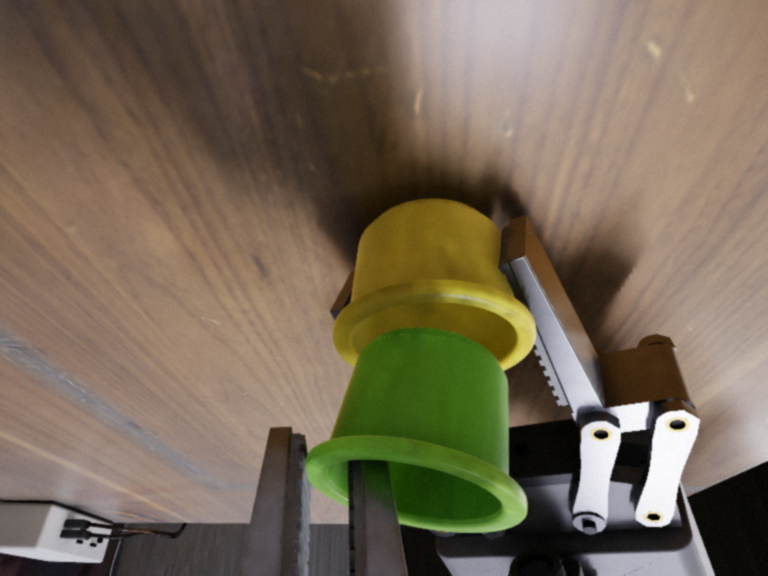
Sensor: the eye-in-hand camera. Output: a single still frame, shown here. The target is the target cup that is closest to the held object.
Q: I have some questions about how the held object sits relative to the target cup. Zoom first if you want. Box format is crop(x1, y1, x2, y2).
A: crop(310, 240, 610, 540)
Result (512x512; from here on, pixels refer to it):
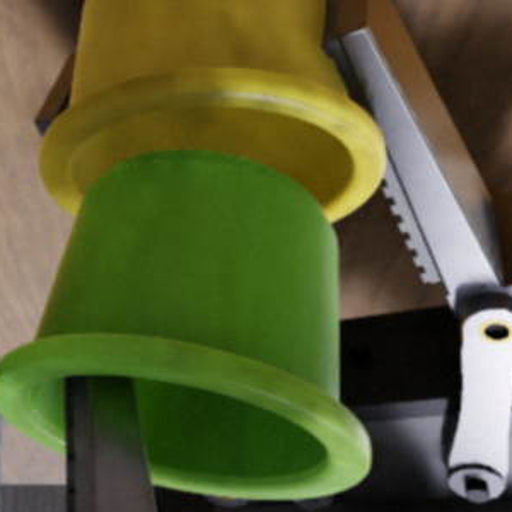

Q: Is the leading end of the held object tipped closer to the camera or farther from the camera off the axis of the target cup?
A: farther

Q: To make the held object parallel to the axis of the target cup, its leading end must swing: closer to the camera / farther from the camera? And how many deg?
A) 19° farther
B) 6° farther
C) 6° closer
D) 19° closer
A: C

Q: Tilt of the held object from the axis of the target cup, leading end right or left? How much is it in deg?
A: right, 10°
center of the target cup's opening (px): [209, 181]
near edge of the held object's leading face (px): [208, 149]
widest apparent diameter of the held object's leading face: 236 px
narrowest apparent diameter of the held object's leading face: 118 px
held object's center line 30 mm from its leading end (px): [177, 407]
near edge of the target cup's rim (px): [206, 107]
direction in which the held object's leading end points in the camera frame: [0.20, -0.77, 0.61]
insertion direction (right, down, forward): [0.01, -0.84, 0.55]
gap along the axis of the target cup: 6.1 mm
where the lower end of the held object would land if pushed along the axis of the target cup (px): [207, 180]
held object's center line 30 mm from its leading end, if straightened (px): [217, 417]
